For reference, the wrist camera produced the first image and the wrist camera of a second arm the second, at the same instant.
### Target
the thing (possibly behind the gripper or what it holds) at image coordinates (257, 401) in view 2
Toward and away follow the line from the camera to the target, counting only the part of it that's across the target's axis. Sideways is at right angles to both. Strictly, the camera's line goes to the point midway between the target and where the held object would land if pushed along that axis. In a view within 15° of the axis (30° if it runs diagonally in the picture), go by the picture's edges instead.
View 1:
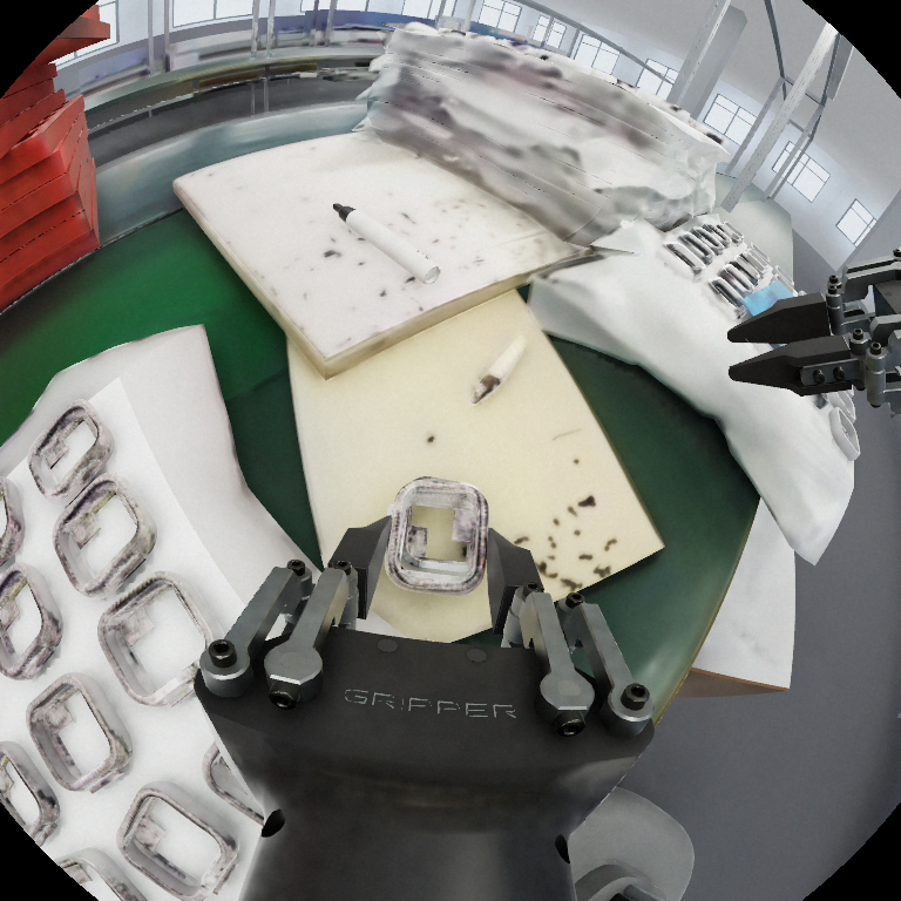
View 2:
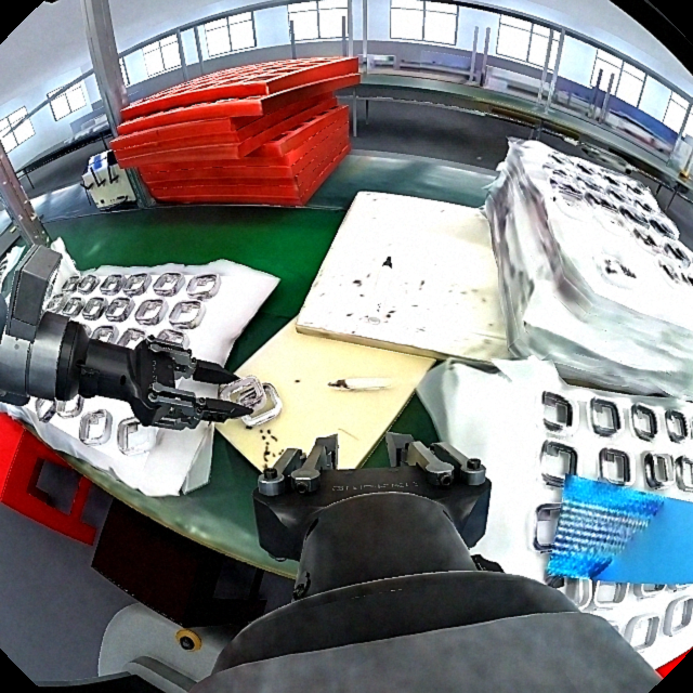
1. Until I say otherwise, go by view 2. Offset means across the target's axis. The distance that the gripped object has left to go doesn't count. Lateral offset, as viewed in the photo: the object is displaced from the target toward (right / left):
Left
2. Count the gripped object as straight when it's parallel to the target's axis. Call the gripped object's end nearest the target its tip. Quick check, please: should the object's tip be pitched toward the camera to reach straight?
No
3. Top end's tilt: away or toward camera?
away
